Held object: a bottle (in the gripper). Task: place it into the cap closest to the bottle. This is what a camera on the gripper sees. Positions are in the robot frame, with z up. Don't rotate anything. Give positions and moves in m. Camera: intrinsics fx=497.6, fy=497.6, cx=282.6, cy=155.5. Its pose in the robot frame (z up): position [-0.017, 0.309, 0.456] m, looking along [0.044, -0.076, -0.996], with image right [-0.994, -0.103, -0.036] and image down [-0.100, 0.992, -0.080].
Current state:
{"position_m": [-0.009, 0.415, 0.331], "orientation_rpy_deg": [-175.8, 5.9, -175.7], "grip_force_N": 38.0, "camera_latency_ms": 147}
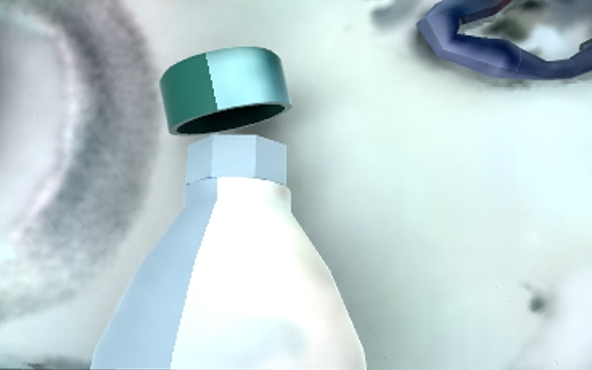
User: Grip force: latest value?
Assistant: 38.0 N
